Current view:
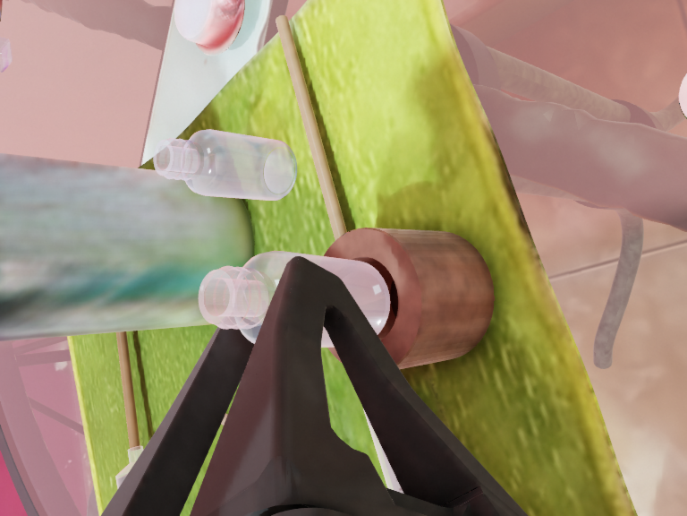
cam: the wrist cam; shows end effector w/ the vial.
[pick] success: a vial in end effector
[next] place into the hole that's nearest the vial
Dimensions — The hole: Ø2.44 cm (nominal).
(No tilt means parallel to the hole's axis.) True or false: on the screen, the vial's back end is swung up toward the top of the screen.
True
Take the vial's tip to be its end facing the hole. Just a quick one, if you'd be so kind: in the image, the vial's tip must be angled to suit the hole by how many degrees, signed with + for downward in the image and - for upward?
-4°
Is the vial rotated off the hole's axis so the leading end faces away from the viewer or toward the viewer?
away
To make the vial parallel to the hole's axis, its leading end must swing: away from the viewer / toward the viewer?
toward
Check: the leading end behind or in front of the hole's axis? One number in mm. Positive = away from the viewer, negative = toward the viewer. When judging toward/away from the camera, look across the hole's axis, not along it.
0.4
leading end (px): (358, 303)
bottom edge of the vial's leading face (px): (360, 344)
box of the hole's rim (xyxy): [331, 256, 398, 344]
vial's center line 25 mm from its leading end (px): (298, 300)
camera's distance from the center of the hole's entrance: 19.3 cm
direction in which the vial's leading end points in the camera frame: [0.61, 0.08, 0.79]
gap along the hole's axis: 1.6 mm
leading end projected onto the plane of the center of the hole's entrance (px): (362, 303)
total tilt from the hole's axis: 6°
